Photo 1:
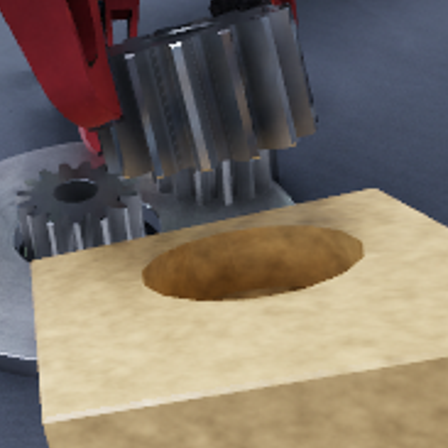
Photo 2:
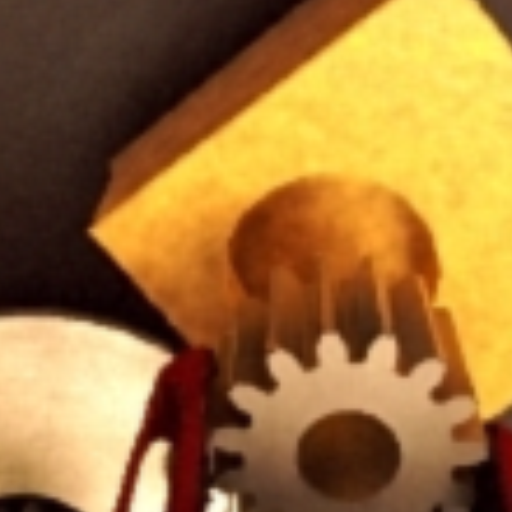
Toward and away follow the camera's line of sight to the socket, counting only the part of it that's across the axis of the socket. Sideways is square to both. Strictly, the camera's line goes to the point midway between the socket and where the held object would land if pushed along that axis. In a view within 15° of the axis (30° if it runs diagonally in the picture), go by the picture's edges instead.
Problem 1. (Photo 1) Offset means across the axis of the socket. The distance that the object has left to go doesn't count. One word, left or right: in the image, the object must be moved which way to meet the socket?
right
